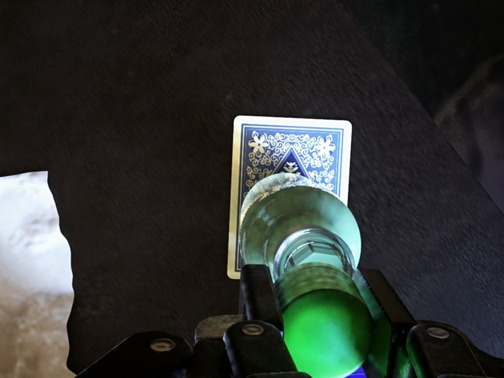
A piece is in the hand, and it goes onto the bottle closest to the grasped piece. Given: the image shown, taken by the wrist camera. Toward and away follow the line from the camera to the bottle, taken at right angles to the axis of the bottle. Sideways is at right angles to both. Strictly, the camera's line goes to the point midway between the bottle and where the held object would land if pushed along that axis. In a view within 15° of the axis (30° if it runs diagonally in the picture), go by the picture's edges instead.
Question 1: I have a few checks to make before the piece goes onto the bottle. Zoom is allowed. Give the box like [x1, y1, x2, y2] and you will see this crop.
[230, 190, 400, 360]
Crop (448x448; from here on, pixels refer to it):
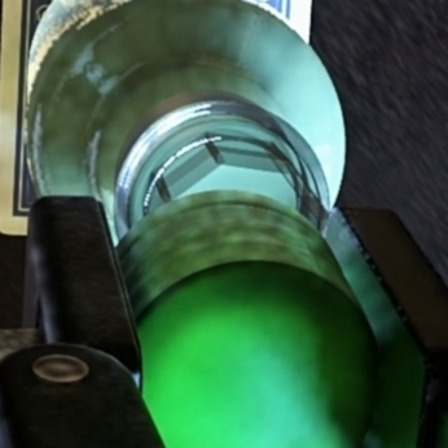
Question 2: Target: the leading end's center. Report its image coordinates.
(219, 305)
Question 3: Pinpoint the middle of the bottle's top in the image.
(241, 244)
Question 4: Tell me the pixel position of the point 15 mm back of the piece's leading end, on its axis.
(243, 375)
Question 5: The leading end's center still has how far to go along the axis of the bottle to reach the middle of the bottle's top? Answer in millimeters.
Can't tell exactly when looking along the axis: about 0 to 13 mm. A side view would help.
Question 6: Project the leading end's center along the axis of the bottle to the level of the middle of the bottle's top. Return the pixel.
(210, 285)
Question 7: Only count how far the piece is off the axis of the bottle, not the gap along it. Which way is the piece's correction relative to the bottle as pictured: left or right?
Right
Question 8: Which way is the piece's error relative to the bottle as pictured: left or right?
Left
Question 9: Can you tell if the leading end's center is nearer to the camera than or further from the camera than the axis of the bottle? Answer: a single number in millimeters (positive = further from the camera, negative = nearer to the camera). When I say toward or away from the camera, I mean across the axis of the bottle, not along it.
3
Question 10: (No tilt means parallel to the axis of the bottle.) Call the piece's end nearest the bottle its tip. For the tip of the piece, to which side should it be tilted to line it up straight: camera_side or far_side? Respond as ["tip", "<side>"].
["tip", "far_side"]
